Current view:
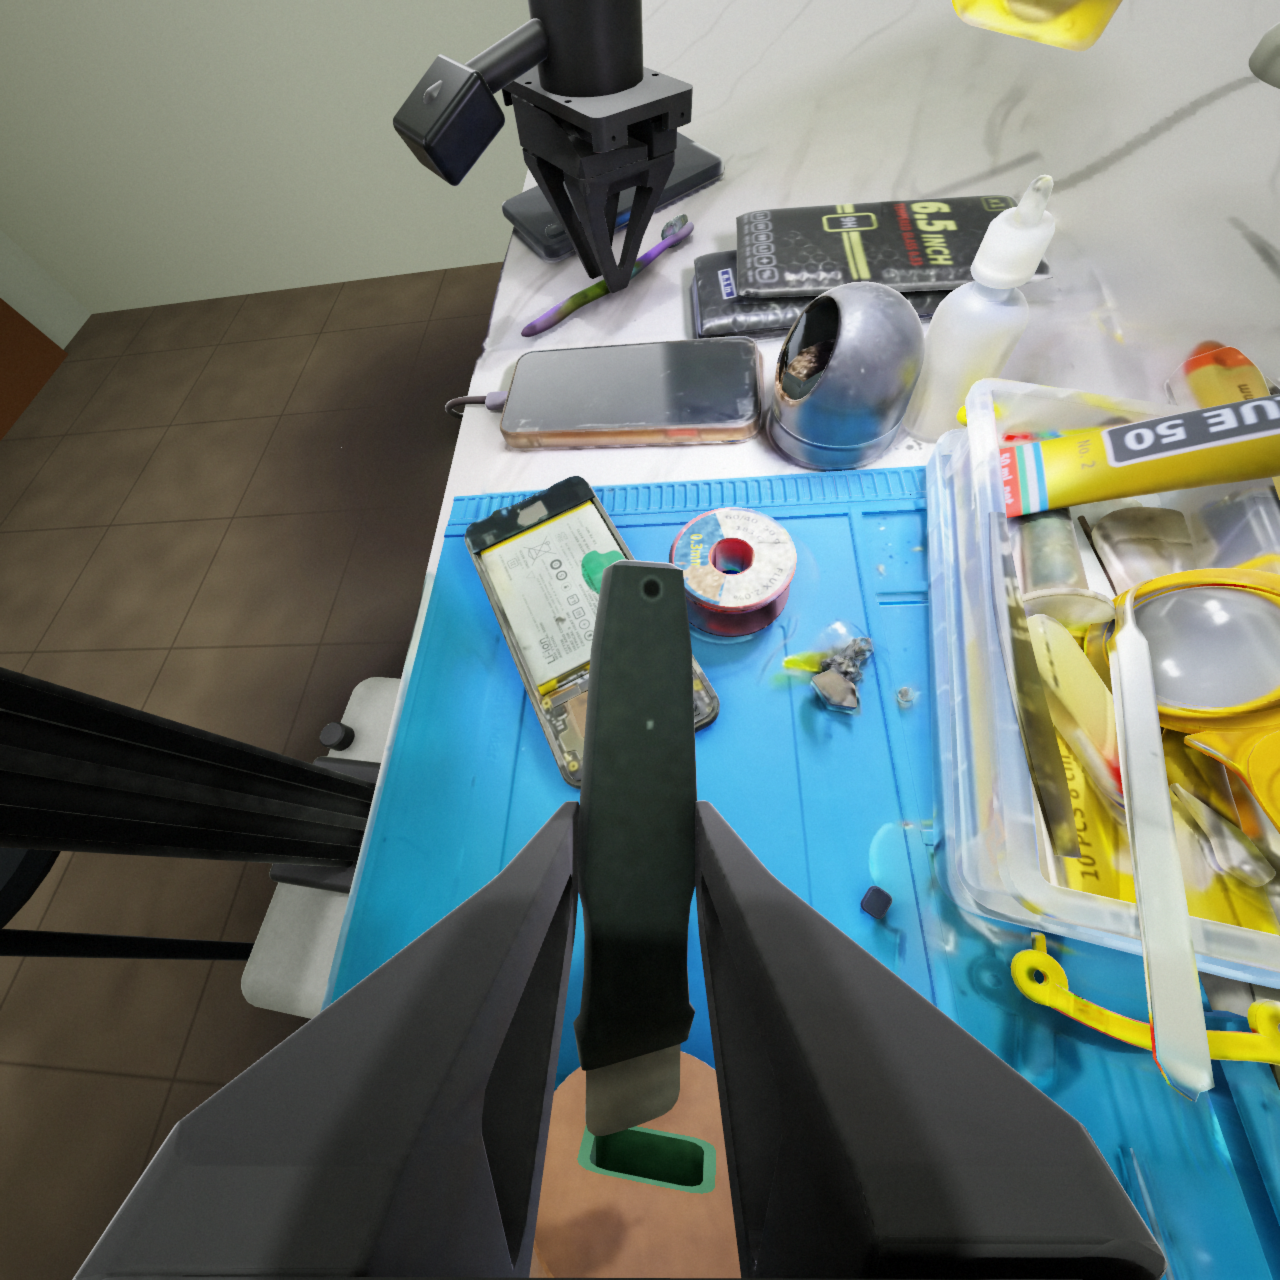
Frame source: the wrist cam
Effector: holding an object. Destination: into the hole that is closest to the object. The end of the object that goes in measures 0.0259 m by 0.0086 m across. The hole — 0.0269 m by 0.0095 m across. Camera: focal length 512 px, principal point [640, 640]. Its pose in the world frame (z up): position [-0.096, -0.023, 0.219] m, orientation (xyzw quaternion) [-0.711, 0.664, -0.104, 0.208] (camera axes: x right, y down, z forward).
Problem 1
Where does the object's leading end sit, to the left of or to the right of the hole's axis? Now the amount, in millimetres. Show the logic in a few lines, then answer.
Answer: Leading end at [633, 1125], hole at [647, 1154]
Gap along the axis ≈ 21.3 mm
Pushed straight in, it lands at [632, 1209]
Its miss has a component of 13.5 px left
Scale that way ≈ 4.35 px/mm
Offset = 13.5 / 4.35 = 3.1 mm
Answer: left, 3.1 mm
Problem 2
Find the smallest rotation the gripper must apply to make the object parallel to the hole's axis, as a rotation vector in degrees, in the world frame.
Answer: [0, -8, -1]
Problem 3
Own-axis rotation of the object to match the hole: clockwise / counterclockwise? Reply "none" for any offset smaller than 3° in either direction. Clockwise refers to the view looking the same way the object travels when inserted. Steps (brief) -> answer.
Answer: Across its leading end, its midline runs from [591, 1140] to [673, 1112]
Matched to the hole, that would run from [591, 1118] to [677, 1133]
So it's rolled about 31° counterclockwise
Answer: clockwise
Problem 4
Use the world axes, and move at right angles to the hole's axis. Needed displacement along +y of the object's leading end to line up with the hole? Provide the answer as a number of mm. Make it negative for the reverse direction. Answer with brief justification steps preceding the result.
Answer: Move right ≈ 3.1 mm, along [0.08, -0.99, -0.12]
Move to the far side ≈ 10.6 mm, along [0.55, 0.15, -0.82]
y: 3.1 × -0.99 + 10.6 × 0.15 = -1.5 mm
Answer: -1.5
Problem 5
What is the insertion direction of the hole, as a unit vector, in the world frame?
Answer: [-0.83, 0.00, -0.55]
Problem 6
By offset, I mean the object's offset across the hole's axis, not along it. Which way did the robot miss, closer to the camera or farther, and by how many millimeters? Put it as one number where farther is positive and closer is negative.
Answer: -10.6 mm
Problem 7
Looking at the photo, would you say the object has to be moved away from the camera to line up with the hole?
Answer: Yes
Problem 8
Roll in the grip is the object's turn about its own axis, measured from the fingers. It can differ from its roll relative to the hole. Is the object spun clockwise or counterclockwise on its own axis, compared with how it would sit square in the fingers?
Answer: counterclockwise
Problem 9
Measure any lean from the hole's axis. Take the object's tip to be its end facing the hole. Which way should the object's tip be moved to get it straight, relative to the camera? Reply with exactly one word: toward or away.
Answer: away
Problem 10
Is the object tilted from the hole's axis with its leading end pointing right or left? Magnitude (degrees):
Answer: 0°
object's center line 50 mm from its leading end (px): [638, 891]
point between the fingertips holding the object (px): [637, 823]
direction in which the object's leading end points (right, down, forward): [-0.02, 1.00, 0.00]
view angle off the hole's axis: 37°
